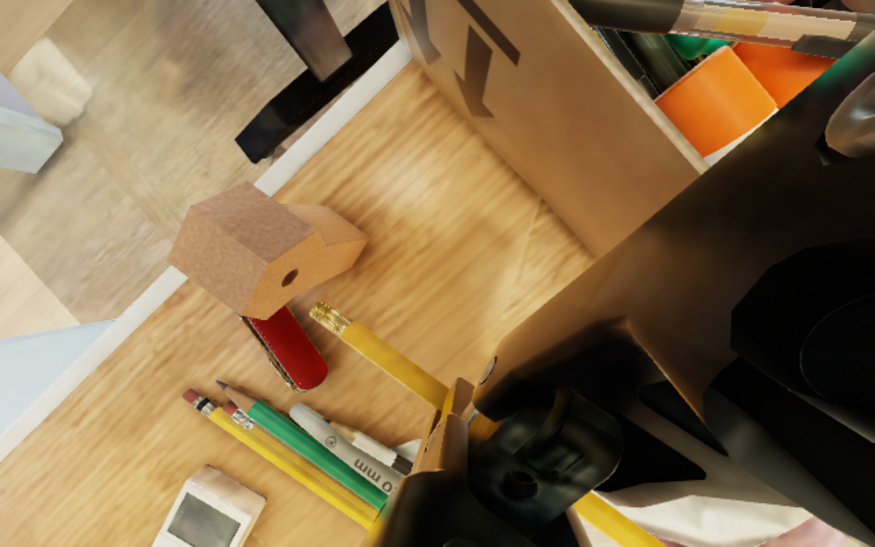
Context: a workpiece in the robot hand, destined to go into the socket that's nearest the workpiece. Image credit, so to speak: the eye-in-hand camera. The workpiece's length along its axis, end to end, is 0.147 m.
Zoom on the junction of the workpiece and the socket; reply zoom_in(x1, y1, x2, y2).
zoom_in(240, 230, 400, 390)
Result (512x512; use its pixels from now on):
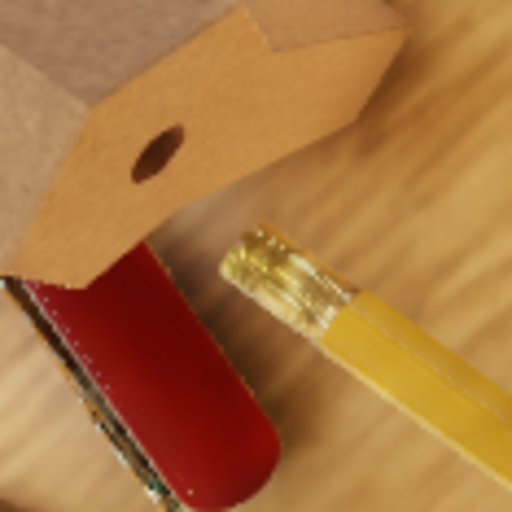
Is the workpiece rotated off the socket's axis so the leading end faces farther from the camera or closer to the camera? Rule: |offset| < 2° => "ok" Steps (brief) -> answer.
If it were straight, the workpiece would be seen about 76° from end-on
It's seen about 68° from end-on
Its rear end leans 76 - 68 = 8° closer to the camera, so its leading end points farther from the camera
Final answer: farther
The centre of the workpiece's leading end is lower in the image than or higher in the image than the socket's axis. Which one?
lower
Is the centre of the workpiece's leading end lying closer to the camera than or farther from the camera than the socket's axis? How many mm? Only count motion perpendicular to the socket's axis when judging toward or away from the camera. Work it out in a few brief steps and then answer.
Leading end at (245, 248), socket at (158, 154)
Gap along the axis ≈ 16.1 mm
Pushed straight in, it lands at (124, 160)
Its miss has a component of 21.6 px closer to the camera
Scale that way ≈ 3.41 px/mm
Offset = 21.6 / 3.41 = 6.3 mm
Final answer: closer, 6.3 mm
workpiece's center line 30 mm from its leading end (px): (471, 413)
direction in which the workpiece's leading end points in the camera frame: [-0.82, -0.55, 0.15]
